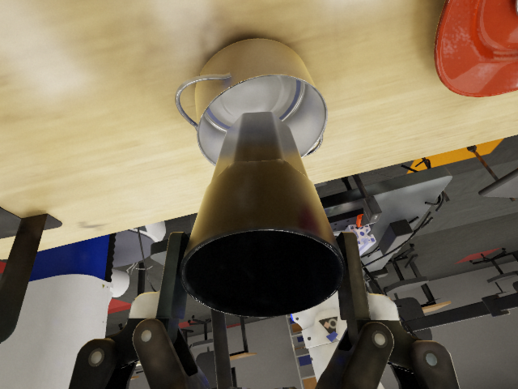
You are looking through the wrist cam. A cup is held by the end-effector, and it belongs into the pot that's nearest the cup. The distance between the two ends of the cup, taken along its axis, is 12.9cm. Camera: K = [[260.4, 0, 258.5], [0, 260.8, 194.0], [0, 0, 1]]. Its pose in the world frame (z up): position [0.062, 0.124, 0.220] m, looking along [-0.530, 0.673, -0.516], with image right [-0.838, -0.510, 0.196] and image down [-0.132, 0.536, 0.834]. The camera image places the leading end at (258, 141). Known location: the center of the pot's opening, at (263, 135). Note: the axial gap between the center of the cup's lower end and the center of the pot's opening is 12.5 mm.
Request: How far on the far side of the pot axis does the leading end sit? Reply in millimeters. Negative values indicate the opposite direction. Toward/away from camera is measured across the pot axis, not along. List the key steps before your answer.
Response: Leading end at (258, 141), pot at (263, 135)
Gap along the axis ≈ 12.5 mm
Pushed straight in, it lands at (255, 130)
Its miss has a component of 6.5 px nearer to the camera
Scale that way ≈ 0.81 px/mm
Offset = 6.5 / 0.81 = 8.0 mm
Answer: -8.0
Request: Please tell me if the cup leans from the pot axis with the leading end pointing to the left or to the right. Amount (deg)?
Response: 6 degrees right
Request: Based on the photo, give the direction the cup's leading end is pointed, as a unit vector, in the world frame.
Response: [-0.29, 0.15, -0.94]
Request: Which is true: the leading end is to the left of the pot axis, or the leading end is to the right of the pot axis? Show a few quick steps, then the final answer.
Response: Leading end at (258, 141), pot at (263, 135)
Gap along the axis ≈ 12.5 mm
Pushed straight in, it lands at (255, 130)
Its miss has a component of 6.5 px to the left
Scale that way ≈ 1.15 px/mm
Offset = 6.5 / 1.15 = 5.7 mm
Answer: Left
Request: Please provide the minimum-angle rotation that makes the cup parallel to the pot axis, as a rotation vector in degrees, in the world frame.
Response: [-9, -17, 0]
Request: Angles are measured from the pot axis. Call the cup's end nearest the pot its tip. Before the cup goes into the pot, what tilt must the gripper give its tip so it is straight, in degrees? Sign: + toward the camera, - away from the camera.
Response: +18°
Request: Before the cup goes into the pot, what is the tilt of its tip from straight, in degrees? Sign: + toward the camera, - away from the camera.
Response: -18°
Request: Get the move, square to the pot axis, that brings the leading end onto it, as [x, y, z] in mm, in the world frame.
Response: [-9.6, 2.1, 0.0]
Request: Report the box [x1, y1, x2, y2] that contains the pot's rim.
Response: [198, 77, 326, 174]
